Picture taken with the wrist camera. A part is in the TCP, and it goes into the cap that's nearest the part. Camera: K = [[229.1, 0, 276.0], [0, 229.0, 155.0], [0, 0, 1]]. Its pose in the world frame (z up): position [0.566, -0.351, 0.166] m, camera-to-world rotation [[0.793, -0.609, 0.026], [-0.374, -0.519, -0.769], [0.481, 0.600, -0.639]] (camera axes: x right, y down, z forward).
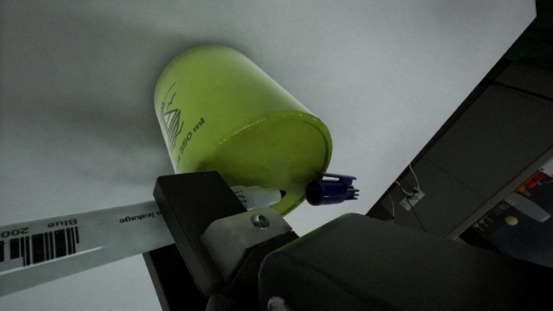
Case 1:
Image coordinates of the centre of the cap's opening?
[313, 192]
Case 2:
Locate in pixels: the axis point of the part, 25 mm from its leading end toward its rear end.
[248, 201]
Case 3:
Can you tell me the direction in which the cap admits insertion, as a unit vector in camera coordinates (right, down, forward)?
[0.76, 0.09, 0.64]
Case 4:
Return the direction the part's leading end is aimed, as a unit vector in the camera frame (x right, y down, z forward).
[0.67, -0.03, 0.74]
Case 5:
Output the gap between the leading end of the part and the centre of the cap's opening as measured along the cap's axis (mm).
23.0 mm
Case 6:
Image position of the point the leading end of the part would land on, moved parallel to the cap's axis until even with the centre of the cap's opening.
[314, 192]
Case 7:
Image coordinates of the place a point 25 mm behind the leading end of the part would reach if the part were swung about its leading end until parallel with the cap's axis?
[244, 193]
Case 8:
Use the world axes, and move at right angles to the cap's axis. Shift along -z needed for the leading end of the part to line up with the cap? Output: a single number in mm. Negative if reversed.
0.2
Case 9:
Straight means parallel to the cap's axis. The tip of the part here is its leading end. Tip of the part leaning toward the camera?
No
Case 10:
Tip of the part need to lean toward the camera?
Yes
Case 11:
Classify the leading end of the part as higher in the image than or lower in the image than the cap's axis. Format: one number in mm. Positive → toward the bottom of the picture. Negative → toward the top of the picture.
0.0
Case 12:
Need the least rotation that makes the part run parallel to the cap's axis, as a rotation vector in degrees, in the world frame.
[-8, -6, -1]
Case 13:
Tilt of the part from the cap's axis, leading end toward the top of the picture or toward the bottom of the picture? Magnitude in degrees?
up, 8°
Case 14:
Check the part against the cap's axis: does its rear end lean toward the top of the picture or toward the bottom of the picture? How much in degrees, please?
down, 8°
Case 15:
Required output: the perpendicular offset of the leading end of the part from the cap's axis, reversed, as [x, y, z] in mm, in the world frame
[-0.2, -0.1, -0.2]
